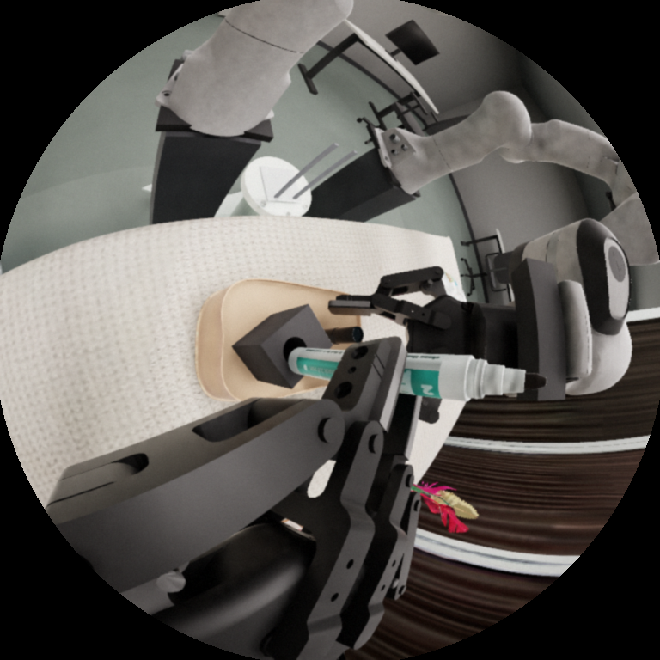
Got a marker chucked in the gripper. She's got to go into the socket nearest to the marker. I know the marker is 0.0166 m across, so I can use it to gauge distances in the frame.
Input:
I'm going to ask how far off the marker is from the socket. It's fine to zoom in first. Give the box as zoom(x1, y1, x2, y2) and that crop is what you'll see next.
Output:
zoom(260, 310, 360, 410)
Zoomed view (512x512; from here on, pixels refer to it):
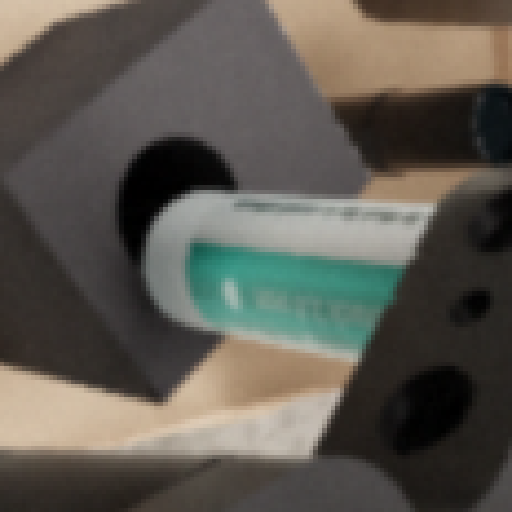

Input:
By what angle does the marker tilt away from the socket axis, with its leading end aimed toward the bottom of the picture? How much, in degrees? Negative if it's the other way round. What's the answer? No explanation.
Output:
-3

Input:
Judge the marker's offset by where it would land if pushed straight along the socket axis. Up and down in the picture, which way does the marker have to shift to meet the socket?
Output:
Up

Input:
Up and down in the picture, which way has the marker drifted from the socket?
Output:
Down

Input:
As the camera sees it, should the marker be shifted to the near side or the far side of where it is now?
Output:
the near side

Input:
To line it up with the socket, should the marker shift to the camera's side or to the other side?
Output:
the camera's side
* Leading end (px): (199, 258)
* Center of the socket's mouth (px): (180, 210)
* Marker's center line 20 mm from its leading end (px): (301, 272)
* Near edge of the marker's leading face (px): (141, 258)
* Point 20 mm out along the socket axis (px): (281, 209)
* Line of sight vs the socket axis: 33°

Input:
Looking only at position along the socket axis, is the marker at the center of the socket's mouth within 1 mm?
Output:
Yes
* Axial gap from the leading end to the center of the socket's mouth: 1 mm
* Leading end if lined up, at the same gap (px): (184, 210)
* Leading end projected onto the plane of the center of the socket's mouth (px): (196, 258)
